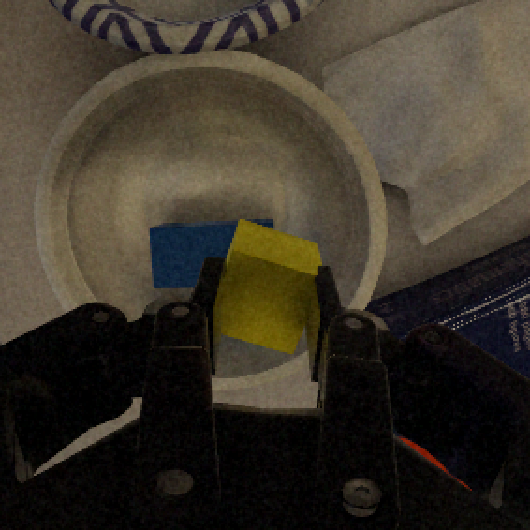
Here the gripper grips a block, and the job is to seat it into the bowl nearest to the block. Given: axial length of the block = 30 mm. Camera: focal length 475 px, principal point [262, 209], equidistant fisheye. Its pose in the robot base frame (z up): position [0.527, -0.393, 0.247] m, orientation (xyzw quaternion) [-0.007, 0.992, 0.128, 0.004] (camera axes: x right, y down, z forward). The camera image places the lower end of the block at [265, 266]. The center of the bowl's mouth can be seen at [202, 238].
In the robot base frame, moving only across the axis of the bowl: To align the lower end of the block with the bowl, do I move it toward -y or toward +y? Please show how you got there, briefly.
Move to the right ≈ -26.3 mm, along [-0.98, 0.19, 0.00]
Move away from the viewer ≈ 2.6 mm, along [0.19, 0.98, 0.00]
y: -26.3 × 0.19 + 2.6 × 0.98 = -2.4 mm
So: -y

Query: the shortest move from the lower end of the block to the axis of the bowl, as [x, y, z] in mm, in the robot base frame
[26.4, -2.6, 0.0]

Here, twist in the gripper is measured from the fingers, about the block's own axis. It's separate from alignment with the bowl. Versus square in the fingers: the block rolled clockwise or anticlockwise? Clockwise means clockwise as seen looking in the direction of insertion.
clockwise

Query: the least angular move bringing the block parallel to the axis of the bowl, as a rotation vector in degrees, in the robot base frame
[2, -1, 0]
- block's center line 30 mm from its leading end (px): [264, 305]
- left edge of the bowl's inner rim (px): [49, 205]
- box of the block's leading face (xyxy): [216, 217, 317, 311]
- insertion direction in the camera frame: [0.01, -0.25, 0.97]
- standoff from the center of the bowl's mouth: 23.2 mm
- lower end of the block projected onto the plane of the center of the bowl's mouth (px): [266, 245]
